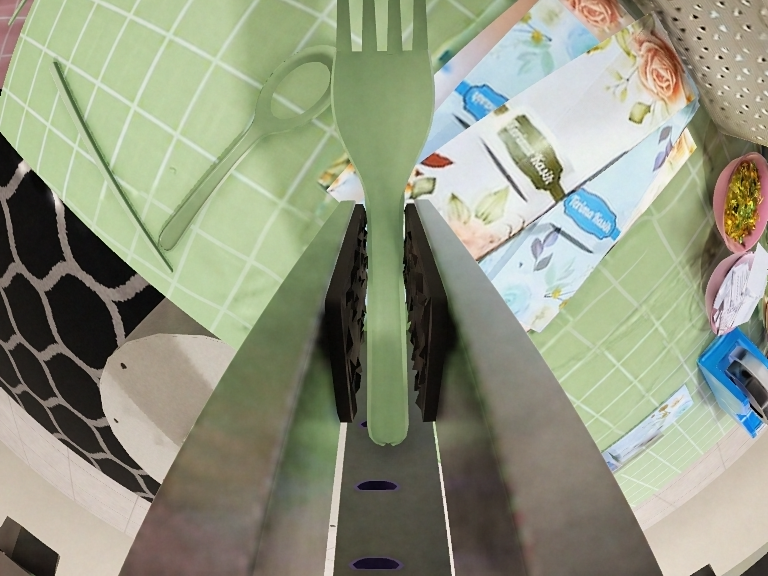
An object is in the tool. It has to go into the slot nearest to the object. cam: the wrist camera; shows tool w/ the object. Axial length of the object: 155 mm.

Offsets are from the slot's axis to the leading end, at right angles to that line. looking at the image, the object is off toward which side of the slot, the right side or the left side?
the right side
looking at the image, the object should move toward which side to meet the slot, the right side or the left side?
the left side
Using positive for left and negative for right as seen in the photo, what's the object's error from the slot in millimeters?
-5 mm
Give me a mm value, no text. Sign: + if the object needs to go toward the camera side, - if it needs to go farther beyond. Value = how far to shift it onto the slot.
10
